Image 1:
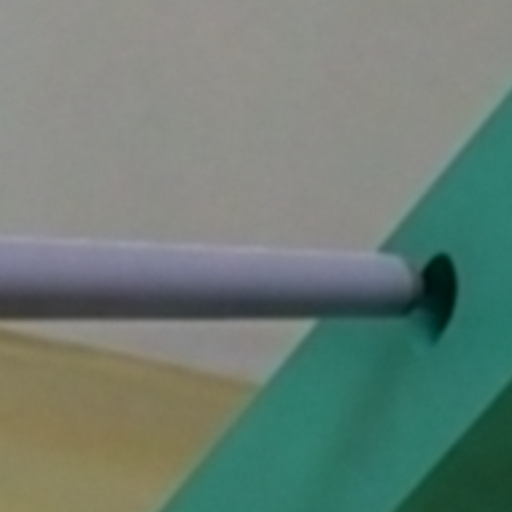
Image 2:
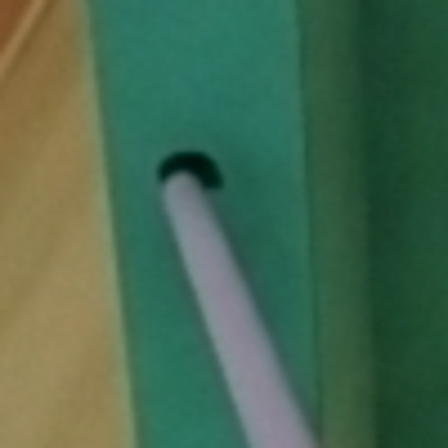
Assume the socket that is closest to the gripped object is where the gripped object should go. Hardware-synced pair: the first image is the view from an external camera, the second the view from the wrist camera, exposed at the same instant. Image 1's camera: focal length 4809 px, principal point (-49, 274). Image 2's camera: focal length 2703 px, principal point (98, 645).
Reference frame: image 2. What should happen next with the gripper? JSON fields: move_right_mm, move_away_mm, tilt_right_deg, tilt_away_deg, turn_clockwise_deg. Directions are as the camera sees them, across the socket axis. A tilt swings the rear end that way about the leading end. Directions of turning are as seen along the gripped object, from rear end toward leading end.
{"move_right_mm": 0.6, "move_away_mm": 0.0, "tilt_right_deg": -17, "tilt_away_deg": 14, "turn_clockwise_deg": 0}
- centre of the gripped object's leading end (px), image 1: (403, 287)
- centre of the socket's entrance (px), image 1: (431, 303)
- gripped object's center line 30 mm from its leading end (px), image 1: (46, 280)
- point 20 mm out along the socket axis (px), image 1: (154, 227)
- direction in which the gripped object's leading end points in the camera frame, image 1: [0.78, 0.01, 0.63]
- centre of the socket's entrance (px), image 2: (190, 179)
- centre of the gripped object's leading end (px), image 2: (181, 189)
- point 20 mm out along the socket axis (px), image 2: (152, 295)
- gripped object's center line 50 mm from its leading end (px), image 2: (282, 441)
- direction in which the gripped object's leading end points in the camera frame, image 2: [-0.14, -0.56, 0.82]
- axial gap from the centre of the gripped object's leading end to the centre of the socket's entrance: 2.1 mm
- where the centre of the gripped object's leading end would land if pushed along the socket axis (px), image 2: (184, 177)
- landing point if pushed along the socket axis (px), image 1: (431, 295)
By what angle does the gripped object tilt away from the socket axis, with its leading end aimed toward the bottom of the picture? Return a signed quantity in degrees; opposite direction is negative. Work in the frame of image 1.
-10
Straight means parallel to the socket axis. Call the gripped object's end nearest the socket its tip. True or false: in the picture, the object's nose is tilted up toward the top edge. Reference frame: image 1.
True
